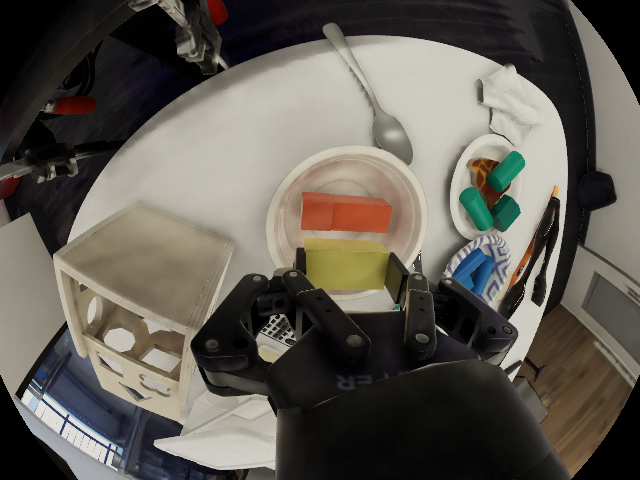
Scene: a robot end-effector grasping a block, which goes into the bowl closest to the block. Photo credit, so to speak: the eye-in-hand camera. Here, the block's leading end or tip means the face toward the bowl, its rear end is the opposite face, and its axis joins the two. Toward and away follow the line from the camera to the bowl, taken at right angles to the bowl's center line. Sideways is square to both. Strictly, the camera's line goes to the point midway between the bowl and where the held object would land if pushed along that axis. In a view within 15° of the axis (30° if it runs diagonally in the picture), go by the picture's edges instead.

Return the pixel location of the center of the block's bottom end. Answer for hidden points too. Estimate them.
(340, 256)
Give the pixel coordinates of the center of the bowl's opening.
(353, 232)
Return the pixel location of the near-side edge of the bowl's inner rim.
(316, 163)
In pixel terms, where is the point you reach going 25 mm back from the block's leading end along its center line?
(345, 268)
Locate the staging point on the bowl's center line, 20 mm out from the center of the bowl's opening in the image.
(359, 242)
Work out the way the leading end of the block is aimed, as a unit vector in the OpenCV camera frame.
[-0.07, -0.27, 0.96]
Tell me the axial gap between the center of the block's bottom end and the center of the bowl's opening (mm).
26.9 mm
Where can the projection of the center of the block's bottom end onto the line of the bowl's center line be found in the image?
(361, 245)
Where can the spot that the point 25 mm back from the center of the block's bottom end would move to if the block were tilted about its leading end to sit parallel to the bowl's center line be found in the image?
(347, 273)
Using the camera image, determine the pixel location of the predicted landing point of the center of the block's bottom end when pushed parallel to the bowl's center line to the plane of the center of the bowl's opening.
(334, 242)
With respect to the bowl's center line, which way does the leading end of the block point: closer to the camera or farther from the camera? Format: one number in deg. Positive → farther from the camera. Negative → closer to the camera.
9
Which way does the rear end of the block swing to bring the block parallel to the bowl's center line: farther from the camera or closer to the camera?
Farther
